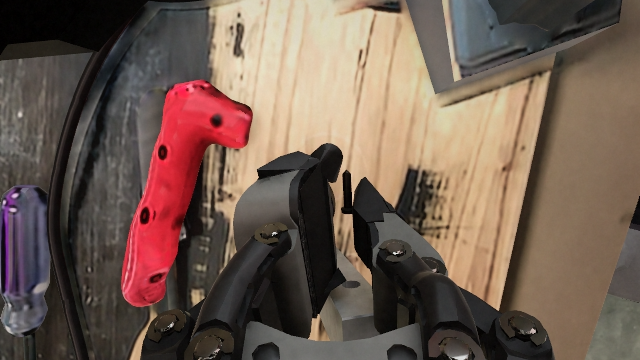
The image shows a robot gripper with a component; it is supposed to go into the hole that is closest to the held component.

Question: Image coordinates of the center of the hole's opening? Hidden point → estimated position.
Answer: (351, 284)
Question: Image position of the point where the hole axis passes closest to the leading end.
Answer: (347, 212)
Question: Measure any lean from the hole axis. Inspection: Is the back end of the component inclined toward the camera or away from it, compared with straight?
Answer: The back end is inclined 9.0° toward the camera.
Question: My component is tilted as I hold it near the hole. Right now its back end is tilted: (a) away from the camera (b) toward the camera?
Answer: b
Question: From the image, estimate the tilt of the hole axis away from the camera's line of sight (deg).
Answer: 67.0
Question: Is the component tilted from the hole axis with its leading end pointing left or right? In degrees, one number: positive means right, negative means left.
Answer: -0.2
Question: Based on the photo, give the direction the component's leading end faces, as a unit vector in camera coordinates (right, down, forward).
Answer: [0.07, 0.97, 0.24]
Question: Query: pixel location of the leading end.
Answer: (348, 212)
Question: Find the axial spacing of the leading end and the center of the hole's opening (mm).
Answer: 32.0
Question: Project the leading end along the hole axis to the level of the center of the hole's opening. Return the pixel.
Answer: (352, 284)
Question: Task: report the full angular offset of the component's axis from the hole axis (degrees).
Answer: 9.0
